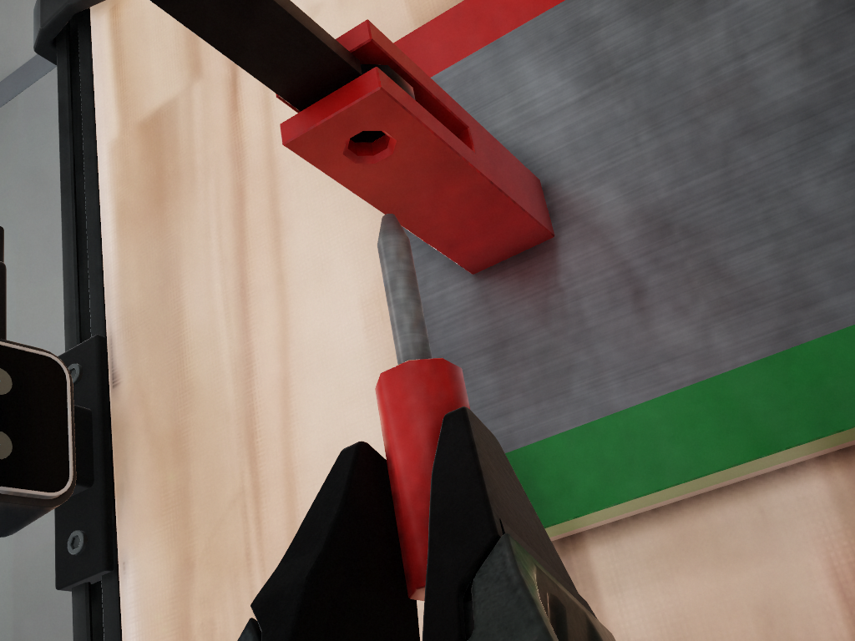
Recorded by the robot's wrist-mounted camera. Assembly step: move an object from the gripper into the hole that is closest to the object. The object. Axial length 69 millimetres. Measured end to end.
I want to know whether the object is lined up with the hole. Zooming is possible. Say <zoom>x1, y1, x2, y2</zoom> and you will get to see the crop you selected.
<zoom>240, 70, 530, 360</zoom>
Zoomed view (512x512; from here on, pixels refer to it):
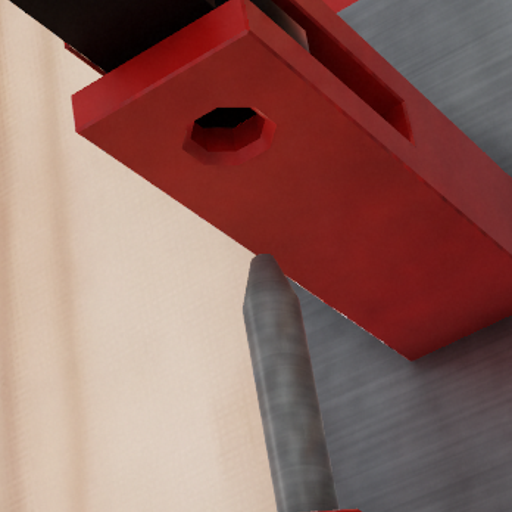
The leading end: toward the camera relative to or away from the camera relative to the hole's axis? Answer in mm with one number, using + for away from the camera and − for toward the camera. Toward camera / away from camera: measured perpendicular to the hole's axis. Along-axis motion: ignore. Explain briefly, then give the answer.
Leading end at (262, 258), hole at (229, 136)
Gap along the axis ≈ 11.6 mm
Pushed straight in, it lands at (246, 169)
Its miss has a component of 35.4 px away from the camera
Scale that way ≈ 5.72 px/mm
Offset = 35.4 / 5.72 = 6.2 mm
Answer: 6.2
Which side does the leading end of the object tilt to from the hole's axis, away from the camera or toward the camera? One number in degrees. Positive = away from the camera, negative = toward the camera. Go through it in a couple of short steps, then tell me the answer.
Leading end at (262, 258)
20 mm back along its center line: (292, 424)
If it were straight, that would be at (292, 425)
The difference has a component of 0.9 px toward the camera
At about 4.67 px/mm, that's 0.9 / 4.67 = 0.2 mm
Its back end leans asin(0.2 / 20) = 1° that way, so its leading end points away from the camera
Answer: 1
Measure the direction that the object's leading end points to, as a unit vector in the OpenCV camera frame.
[-0.17, -0.87, 0.46]
